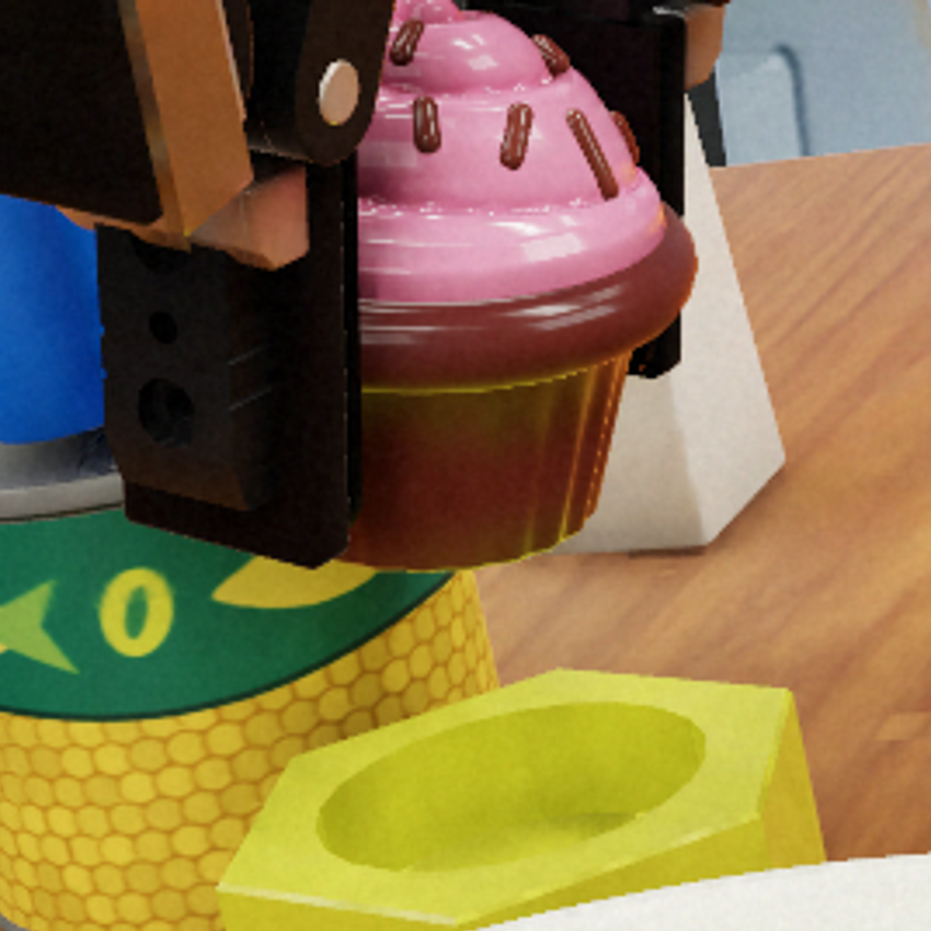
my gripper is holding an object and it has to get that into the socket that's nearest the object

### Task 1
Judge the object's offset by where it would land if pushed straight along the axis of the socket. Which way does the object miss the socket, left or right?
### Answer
left
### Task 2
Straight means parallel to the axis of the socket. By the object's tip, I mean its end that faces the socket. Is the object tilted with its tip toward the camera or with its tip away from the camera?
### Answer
It's tilted 6.4° with its tip away from the camera.
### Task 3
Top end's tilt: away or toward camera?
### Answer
toward
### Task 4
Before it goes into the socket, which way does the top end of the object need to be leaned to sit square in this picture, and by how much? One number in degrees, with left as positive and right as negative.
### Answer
11.2°
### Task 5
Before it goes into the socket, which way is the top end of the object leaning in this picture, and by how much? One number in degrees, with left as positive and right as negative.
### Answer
-11.2°
